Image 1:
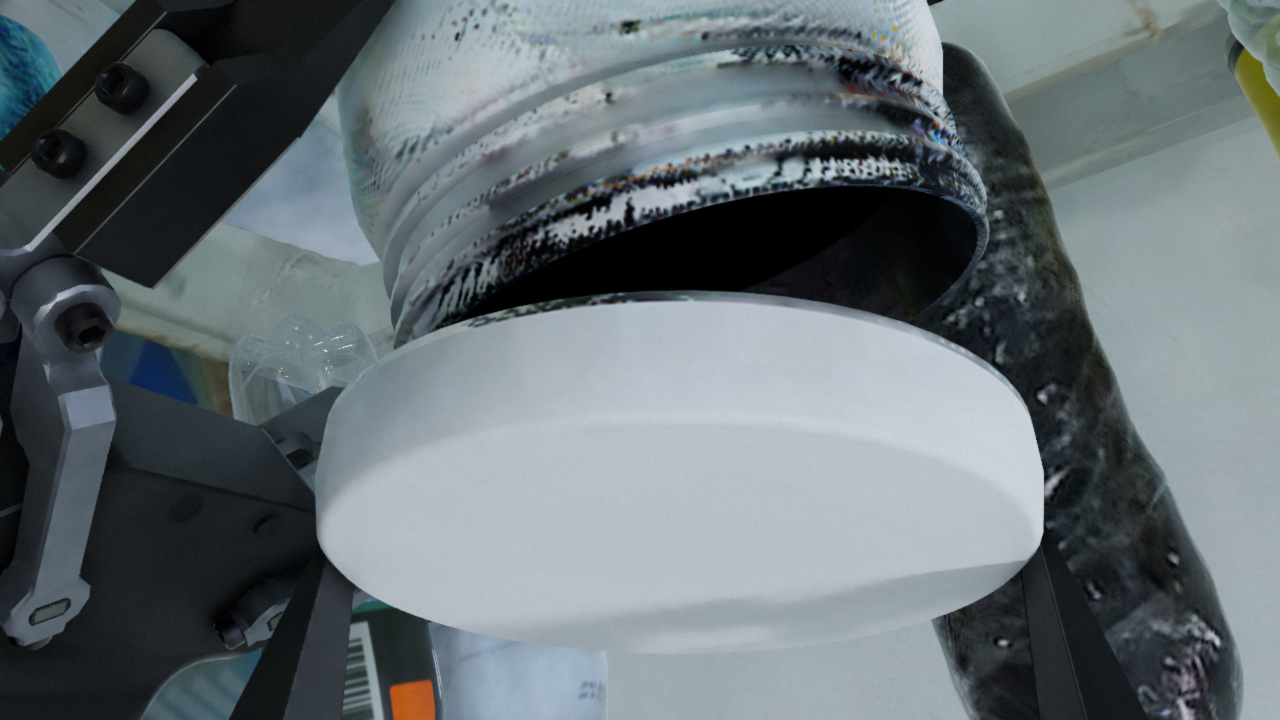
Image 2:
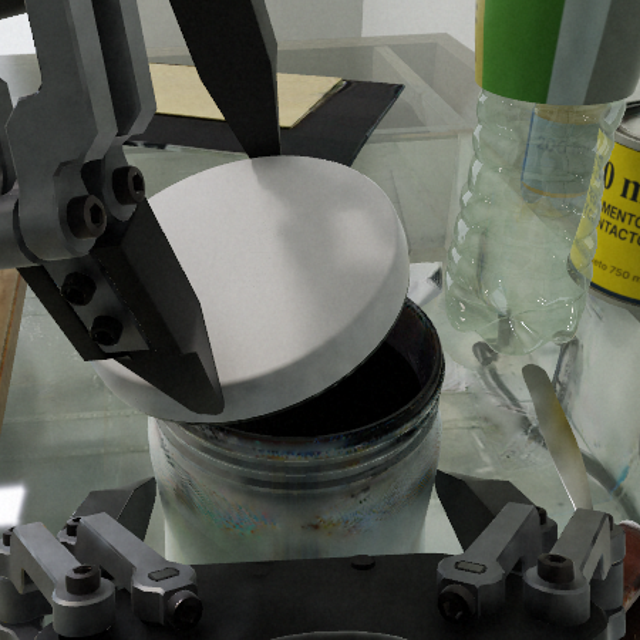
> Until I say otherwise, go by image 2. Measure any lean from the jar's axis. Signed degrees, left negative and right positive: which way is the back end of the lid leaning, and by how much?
-14°
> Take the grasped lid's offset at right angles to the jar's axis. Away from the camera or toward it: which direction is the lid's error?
Toward the camera.
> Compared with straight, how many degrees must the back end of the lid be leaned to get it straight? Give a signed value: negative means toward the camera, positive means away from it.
+11°
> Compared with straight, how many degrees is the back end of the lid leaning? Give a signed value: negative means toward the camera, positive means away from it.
-11°
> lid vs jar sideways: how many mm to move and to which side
13.4 mm, right
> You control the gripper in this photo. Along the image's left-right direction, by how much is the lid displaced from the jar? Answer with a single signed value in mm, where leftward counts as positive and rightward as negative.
+13.4 mm
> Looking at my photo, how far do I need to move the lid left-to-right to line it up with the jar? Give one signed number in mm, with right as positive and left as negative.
+13.4 mm
